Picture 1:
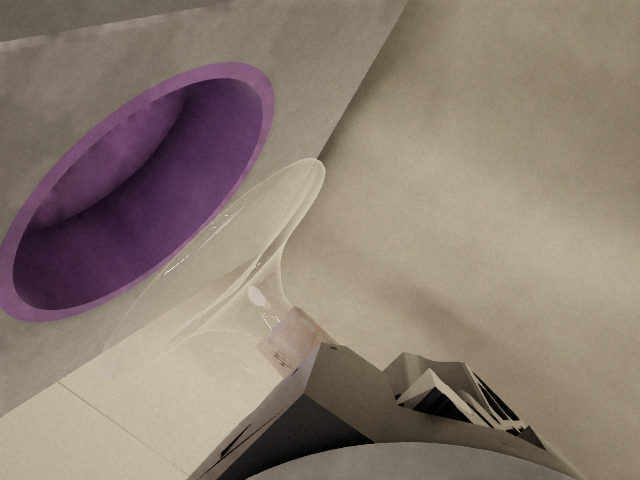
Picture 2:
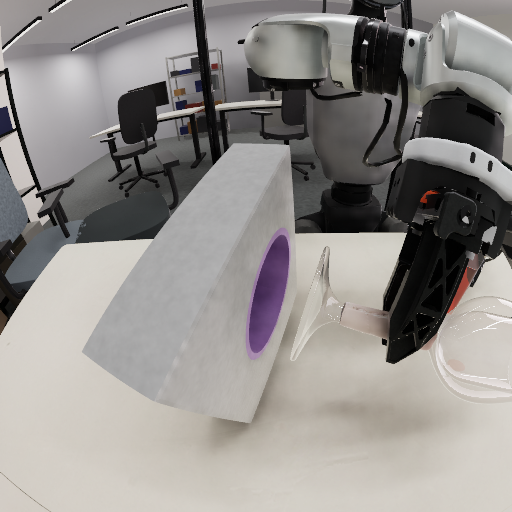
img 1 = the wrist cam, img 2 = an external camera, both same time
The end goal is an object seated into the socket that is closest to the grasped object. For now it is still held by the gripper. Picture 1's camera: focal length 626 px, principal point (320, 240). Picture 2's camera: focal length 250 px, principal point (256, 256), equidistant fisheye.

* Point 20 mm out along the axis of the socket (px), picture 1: (209, 258)
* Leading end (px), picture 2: (309, 303)
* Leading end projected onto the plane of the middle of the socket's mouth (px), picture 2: (272, 295)
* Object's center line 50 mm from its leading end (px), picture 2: (390, 326)
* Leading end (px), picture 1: (217, 267)

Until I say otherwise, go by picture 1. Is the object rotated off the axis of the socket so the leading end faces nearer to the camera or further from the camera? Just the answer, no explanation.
Nearer
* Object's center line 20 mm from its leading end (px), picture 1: (278, 327)
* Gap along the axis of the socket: 22.7 mm
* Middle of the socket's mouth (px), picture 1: (152, 201)
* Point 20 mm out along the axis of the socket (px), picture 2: (305, 302)
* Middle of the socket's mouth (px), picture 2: (272, 294)
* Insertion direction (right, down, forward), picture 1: [-0.71, -0.68, 0.19]
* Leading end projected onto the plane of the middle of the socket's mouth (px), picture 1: (153, 201)
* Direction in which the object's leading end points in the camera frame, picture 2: [-0.92, -0.26, 0.31]
